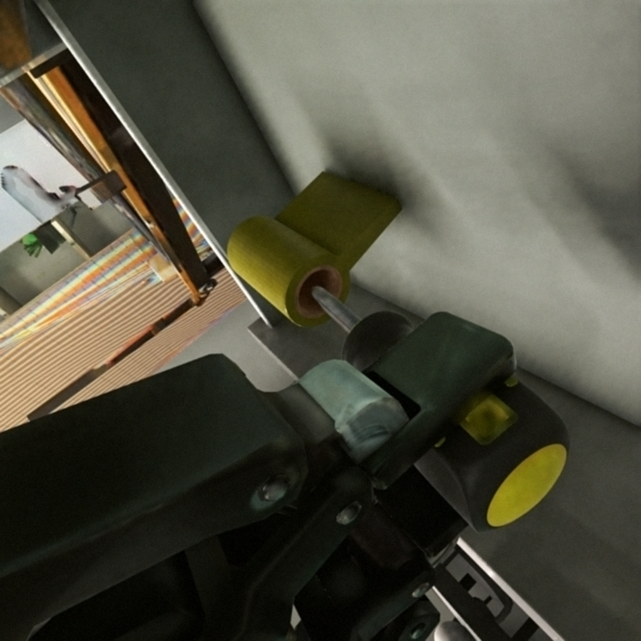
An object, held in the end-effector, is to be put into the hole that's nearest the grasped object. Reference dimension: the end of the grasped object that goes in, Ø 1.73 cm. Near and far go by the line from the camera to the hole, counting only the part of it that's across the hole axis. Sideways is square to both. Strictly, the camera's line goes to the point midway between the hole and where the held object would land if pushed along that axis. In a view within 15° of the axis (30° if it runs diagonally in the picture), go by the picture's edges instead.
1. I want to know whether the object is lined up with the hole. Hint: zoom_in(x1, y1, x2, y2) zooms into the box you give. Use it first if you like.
zoom_in(210, 220, 450, 460)
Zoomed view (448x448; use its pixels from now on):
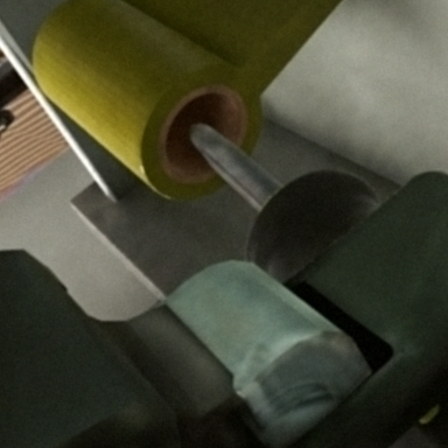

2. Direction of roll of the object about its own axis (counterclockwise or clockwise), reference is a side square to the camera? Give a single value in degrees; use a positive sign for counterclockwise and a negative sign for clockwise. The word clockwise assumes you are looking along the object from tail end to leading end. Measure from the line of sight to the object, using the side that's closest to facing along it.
-4

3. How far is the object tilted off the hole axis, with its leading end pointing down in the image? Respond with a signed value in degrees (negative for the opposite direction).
-4

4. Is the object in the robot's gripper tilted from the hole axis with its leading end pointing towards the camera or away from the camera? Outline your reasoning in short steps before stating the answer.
Leading end at [192, 127]
30 mm back along its center line: [268, 198]
If it were straight, that would be at [285, 194]
The difference has a component of 10.4 px towards the camera
At about 3.76 px/mm, that's 10.4 / 3.76 = 2.8 mm
Its tail end leans asin(2.8 / 30) = 5° that way, so its leading end points away from the camera
Final answer: away

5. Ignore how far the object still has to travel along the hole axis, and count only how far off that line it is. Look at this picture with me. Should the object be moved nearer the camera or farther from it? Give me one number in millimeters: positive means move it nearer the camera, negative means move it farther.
-11.7 mm

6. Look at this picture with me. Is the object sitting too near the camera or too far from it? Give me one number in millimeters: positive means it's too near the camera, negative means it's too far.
+11.7 mm
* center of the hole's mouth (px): [204, 135]
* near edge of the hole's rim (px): [176, 115]
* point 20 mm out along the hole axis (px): [259, 175]
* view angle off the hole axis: 43°
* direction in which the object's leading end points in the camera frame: [-0.45, -0.46, 0.76]
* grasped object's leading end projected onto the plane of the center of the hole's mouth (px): [170, 111]
